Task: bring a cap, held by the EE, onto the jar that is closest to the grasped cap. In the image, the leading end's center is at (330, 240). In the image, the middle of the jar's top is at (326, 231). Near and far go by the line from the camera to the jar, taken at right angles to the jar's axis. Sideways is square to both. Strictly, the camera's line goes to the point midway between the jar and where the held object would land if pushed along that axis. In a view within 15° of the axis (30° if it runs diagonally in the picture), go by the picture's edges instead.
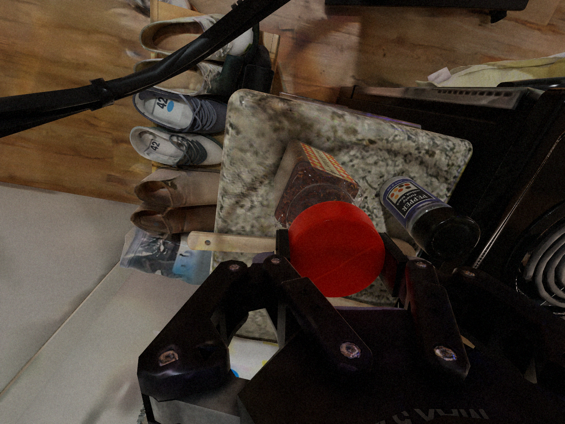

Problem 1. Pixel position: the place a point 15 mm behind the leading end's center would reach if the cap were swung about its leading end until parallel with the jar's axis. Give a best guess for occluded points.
(334, 254)
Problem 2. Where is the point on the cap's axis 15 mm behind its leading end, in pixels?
(333, 254)
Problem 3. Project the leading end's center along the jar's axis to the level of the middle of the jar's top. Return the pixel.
(327, 234)
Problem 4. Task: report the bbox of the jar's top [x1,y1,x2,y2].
[289, 196, 365, 262]
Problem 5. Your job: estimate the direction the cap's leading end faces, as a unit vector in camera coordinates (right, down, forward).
[0.01, -0.43, 0.90]
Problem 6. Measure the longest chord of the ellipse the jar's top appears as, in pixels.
76
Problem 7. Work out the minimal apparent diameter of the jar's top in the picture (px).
65
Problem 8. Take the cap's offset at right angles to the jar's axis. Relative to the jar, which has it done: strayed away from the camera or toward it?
away
